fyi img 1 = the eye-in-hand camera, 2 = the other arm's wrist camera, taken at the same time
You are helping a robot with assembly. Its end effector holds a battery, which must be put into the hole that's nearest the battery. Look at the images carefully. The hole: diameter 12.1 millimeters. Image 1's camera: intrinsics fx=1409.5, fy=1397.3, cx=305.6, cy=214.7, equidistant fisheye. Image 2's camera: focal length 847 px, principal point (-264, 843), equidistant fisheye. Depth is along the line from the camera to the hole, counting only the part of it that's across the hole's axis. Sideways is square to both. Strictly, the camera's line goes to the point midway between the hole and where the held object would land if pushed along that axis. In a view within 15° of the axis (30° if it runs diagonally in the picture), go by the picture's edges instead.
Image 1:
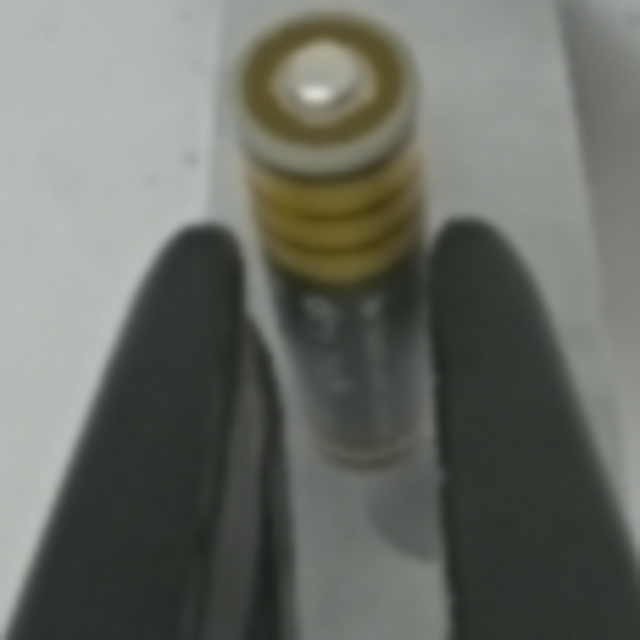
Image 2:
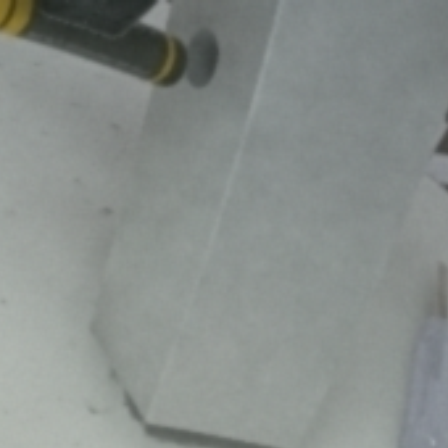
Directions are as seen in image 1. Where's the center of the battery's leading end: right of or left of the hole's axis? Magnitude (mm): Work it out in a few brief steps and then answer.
Leading end at (367, 418), hole at (435, 498)
Gap along the axis ≈ 8.6 mm
Pushed straight in, it lands at (348, 471)
Its miss has a component of 90.0 px left
Scale that way ≈ 12.18 px/mm
Offset = 90.0 / 12.18 = 7.4 mm
Answer: left, 7.4 mm

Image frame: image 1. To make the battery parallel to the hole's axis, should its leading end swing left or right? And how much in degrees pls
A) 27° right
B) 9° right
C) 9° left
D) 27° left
C

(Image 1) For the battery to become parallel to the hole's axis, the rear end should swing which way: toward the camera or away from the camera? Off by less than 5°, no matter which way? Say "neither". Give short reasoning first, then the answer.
Leading end at (367, 418)
30 mm back along its center line: (340, 211)
If it were straight, that would be at (452, 161)
The difference has a component of 74.9 px toward the camera
At about 12.4 px/mm, that's 74.9 / 12.4 = 6.0 mm
Its rear end leans asin(6.0 / 30) = 12° that way, so its leading end points away from the camera
Answer: away
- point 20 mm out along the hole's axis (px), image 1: (495, 365)
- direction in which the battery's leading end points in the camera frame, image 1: [0.09, 0.53, 0.84]
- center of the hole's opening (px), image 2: (201, 58)
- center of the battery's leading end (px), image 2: (172, 63)
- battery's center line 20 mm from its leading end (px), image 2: (73, 26)
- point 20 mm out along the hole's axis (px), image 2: (95, 29)
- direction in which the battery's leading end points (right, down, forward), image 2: [0.96, -0.15, 0.22]
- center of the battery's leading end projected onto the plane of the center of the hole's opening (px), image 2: (217, 77)
